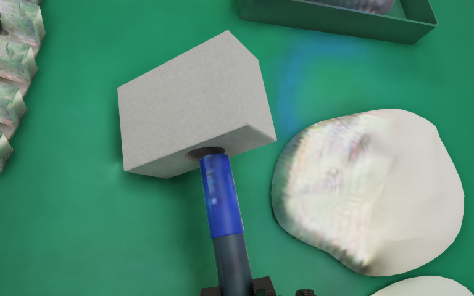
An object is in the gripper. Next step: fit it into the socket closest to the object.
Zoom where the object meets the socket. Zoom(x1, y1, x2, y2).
zoom(90, 130, 250, 290)
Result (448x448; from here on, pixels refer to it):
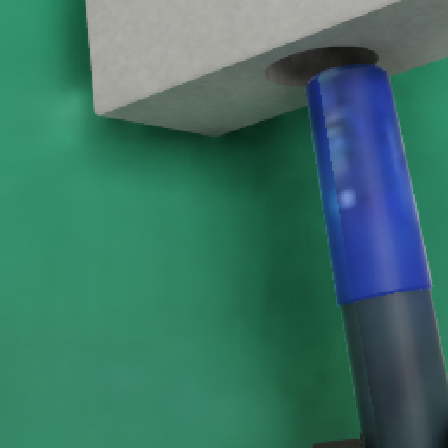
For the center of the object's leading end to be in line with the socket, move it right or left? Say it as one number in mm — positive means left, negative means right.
4.4
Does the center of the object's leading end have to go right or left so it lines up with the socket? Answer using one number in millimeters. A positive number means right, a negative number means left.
-4.4
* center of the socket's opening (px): (321, 67)
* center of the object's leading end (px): (346, 77)
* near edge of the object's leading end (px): (344, 63)
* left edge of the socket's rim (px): (263, 76)
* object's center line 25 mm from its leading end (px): (368, 203)
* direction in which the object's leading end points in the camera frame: [-0.19, -0.93, 0.32]
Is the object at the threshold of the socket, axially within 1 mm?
no
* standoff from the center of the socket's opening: 2.8 mm
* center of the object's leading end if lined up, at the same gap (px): (323, 80)
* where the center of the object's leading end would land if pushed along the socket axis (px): (343, 63)
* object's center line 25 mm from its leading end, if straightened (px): (367, 203)
